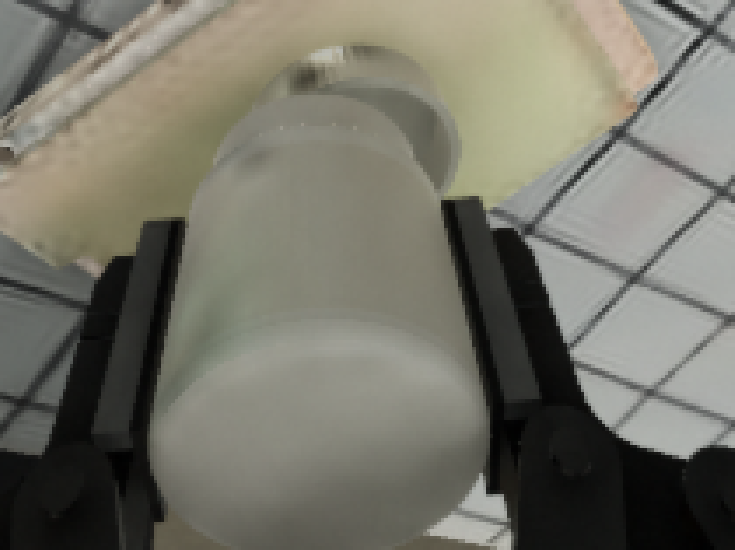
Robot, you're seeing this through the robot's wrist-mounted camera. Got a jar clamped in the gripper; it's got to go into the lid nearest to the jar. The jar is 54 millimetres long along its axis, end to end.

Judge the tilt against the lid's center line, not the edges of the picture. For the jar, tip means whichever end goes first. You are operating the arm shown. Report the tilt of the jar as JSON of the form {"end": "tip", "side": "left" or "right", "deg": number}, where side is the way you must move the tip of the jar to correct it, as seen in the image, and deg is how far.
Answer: {"end": "tip", "side": "left", "deg": 7}
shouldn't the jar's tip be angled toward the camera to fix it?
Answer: yes
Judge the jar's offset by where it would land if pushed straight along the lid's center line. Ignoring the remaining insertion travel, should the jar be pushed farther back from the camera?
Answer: Yes.
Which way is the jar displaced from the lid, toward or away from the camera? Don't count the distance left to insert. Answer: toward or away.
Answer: toward
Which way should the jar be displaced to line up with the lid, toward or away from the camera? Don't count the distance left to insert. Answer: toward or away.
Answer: away
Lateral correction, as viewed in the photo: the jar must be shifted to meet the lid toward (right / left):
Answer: Right
